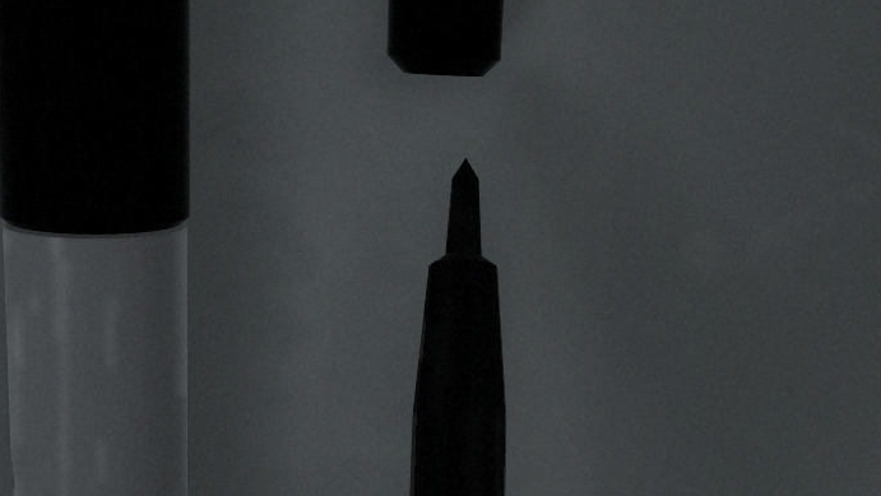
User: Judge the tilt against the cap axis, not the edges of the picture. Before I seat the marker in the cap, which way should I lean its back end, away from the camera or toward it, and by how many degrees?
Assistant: Away from the camera, by 24 degrees.
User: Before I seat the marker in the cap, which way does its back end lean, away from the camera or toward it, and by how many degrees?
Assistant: Toward the camera, by 24 degrees.
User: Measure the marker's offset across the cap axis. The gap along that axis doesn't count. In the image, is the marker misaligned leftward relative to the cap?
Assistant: No
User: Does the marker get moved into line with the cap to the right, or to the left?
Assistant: left
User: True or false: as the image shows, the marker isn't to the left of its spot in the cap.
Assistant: True
